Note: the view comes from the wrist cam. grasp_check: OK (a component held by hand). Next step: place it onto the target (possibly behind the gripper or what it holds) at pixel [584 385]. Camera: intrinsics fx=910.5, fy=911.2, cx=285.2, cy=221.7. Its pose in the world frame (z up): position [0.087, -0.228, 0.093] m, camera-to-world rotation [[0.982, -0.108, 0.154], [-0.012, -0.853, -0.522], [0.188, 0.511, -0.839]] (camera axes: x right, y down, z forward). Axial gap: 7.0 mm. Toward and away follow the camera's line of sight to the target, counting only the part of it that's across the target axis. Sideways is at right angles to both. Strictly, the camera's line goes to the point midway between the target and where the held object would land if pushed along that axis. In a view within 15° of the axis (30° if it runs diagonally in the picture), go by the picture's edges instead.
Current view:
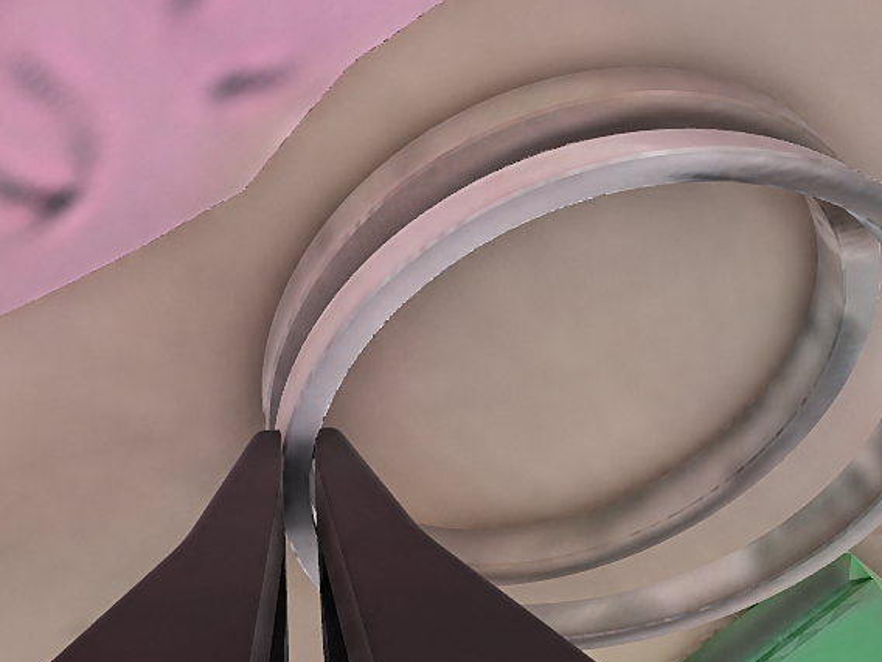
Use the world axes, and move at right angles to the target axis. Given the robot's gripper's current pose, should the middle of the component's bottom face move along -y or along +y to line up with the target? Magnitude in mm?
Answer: 0.0 mm
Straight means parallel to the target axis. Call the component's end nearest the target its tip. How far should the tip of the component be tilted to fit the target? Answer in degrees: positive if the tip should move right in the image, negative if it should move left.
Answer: -6°
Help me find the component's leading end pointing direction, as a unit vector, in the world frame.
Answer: [0.13, -0.01, -0.99]
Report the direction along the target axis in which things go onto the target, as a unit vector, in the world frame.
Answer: [0.00, 0.00, -1.00]
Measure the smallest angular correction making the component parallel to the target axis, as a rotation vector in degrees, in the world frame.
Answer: [1, 8, 0]
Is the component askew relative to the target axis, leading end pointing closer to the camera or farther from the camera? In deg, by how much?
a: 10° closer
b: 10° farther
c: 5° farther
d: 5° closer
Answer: c
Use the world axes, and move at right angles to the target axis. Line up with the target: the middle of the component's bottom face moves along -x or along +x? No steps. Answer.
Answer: +x
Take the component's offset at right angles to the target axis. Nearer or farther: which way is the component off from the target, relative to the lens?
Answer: Nearer
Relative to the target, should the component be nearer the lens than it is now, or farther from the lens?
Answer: Farther
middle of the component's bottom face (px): (597, 422)
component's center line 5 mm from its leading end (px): (611, 450)
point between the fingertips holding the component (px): (298, 469)
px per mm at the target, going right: 7.4
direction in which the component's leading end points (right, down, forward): [-0.06, -0.51, 0.86]
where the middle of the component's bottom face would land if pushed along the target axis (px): (573, 386)
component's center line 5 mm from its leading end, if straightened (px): (616, 450)
